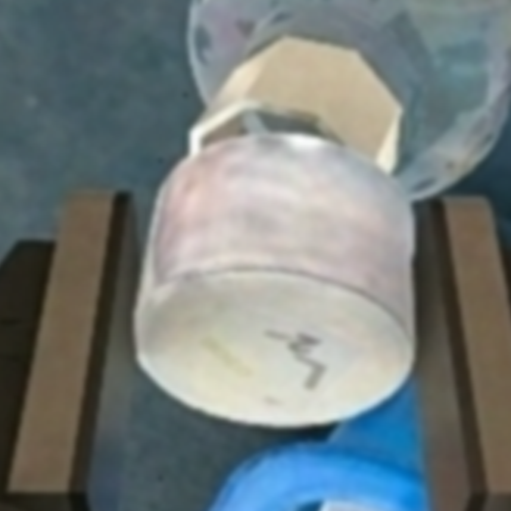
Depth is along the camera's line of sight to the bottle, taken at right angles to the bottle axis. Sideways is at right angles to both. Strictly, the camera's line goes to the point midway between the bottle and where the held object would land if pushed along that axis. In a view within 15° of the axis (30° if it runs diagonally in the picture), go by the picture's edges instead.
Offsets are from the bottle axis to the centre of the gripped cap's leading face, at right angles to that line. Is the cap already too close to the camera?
Yes

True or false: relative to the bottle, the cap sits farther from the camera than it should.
False

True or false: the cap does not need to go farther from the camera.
False

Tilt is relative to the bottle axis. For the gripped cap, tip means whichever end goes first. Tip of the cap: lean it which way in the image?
Right

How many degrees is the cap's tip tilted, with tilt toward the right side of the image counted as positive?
-18°

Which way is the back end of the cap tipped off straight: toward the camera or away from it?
The back end is tipped away from the camera.

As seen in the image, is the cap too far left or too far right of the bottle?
Too far right

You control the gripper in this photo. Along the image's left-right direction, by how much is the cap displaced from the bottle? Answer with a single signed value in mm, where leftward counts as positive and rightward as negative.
-3.4 mm
